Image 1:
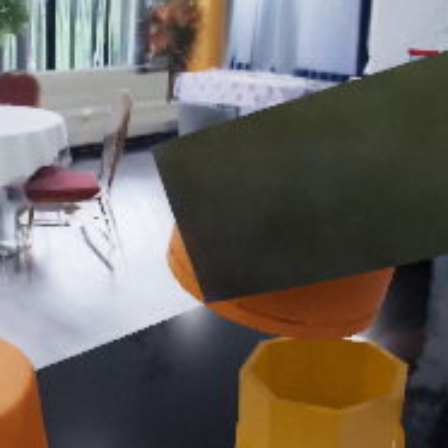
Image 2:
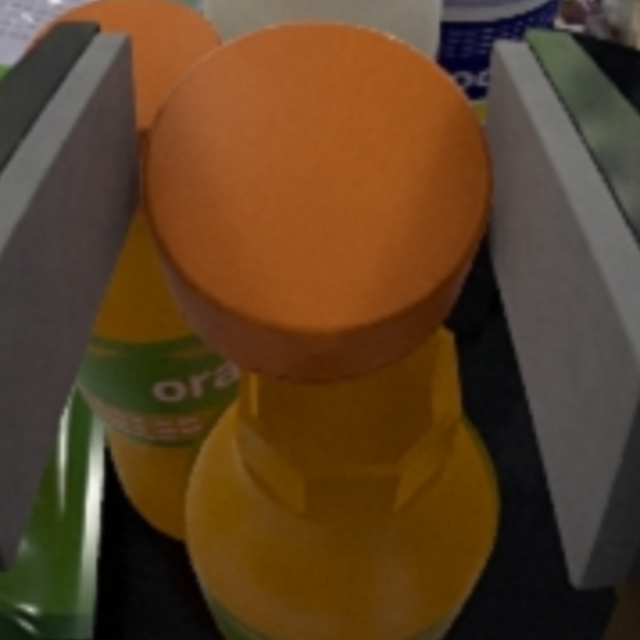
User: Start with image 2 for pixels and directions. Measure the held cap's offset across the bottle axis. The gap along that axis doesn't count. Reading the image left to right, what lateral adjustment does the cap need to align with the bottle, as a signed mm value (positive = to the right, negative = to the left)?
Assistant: +4.3 mm

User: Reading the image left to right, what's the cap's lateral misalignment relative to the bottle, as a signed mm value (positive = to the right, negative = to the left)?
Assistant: -4.3 mm

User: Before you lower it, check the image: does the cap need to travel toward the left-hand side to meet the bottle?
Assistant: No

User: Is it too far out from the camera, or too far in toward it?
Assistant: Too far out from the camera, 7.8 mm.

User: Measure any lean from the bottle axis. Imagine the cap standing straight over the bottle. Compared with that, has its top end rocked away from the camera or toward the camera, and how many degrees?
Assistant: Toward the camera, 14.3 degrees.

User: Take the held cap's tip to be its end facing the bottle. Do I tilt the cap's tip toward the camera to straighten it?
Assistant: Yes.
